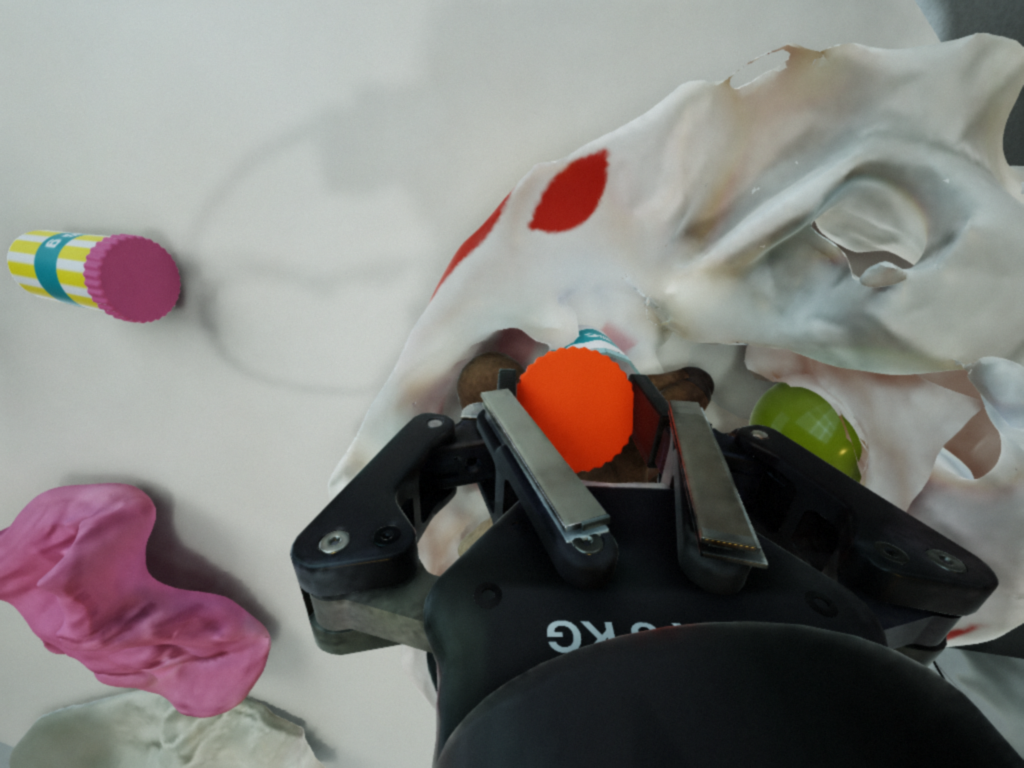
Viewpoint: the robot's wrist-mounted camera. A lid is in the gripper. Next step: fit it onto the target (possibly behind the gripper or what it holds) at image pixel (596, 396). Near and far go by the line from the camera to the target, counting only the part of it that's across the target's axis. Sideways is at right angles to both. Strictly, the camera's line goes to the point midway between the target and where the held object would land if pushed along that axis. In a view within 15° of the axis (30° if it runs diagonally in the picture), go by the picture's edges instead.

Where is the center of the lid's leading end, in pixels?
x=571, y=408
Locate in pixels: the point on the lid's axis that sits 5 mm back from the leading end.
x=573, y=409
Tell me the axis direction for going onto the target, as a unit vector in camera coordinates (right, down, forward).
[0.00, -0.45, 0.89]
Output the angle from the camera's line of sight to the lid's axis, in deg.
10°
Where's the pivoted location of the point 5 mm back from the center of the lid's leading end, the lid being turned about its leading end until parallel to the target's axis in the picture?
x=573, y=414
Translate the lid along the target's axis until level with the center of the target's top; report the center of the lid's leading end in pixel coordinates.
x=565, y=386
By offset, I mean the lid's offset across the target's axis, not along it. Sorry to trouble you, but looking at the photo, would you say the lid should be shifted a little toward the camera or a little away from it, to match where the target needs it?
away
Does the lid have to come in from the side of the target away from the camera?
No
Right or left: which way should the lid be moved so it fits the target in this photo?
right
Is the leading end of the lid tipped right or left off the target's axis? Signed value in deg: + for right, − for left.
-11
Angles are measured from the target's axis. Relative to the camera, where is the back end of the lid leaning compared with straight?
Toward the camera
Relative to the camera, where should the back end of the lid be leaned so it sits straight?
Away from the camera
